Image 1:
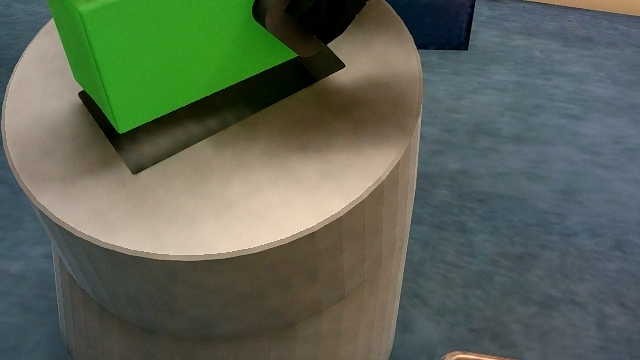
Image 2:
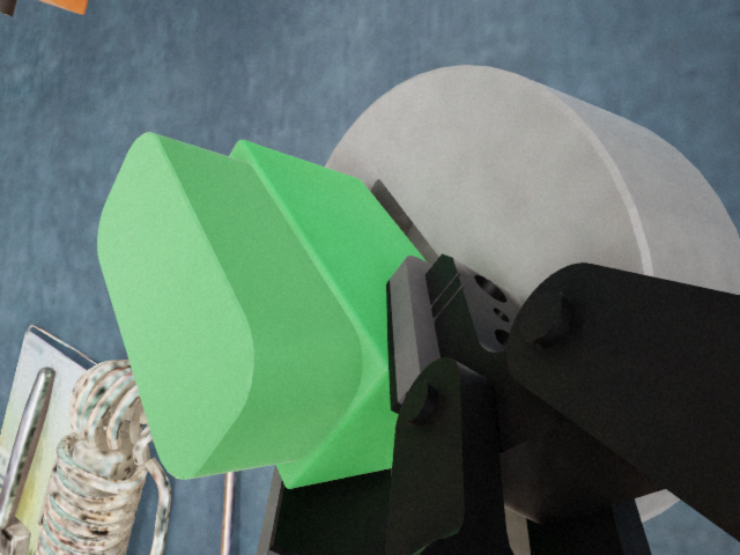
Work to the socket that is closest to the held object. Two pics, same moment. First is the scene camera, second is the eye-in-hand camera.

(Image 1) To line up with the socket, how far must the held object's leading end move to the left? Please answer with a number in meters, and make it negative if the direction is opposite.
-0.002

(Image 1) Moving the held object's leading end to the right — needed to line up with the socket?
yes

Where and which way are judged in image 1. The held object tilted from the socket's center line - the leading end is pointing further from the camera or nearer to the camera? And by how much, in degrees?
nearer, 11 deg

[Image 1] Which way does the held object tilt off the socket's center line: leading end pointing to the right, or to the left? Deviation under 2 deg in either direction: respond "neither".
neither

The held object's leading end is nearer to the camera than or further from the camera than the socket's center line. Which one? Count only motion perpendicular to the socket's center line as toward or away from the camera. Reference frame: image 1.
further
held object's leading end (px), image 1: [201, 62]
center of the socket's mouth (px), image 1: [212, 79]
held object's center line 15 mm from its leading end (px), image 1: [190, 15]
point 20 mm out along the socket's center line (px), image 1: [201, 26]
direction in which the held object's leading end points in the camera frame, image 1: [0.09, 0.73, 0.68]
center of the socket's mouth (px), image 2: [406, 317]
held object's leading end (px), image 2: [387, 308]
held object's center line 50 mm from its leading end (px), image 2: [191, 285]
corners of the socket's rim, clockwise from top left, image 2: [378, 177], [535, 381], [440, 484], [325, 278]
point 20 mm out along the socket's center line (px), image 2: [337, 319]
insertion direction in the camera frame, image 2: [0.80, 0.03, 0.61]
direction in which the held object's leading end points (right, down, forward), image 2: [0.68, 0.12, 0.72]
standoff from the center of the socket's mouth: 0.006 m
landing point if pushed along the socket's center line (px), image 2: [407, 308]
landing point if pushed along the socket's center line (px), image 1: [204, 78]

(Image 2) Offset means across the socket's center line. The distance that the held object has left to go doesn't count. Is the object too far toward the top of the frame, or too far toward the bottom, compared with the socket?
Too far toward the top

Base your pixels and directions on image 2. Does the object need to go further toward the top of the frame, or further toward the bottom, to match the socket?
Further toward the bottom
